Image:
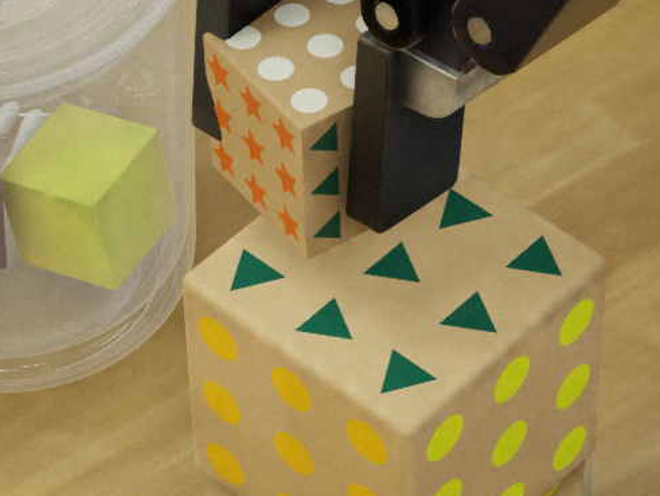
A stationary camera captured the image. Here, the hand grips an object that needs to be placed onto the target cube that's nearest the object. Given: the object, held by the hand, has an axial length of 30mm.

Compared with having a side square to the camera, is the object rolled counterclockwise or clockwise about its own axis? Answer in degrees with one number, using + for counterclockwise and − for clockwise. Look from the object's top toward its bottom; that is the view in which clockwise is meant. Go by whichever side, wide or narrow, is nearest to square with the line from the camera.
32.8
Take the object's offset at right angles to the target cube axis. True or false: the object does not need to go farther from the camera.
True
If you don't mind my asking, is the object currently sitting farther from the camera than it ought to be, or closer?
farther
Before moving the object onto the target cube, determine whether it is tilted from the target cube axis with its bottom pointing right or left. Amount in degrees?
right, 0.7°
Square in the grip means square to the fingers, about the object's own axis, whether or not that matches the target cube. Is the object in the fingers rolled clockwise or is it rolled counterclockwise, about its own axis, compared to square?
clockwise
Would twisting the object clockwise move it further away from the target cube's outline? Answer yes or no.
Yes
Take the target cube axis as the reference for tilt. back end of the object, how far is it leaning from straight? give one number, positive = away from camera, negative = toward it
+3.9°
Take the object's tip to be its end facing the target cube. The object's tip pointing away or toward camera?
toward
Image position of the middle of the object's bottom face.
(329,178)
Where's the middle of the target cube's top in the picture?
(395,265)
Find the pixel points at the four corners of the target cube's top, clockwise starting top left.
(179,275), (383,111), (611,256), (408,432)
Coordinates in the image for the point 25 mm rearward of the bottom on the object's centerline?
(325,67)
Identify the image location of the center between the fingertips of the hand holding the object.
(326,153)
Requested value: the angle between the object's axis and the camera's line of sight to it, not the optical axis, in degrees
47.4°
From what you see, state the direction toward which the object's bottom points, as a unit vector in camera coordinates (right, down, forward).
[0.03, 0.71, 0.70]
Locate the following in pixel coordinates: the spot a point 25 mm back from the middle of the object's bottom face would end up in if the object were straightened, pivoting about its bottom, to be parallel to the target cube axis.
(327,74)
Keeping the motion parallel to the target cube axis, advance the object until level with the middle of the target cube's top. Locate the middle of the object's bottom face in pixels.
(331,263)
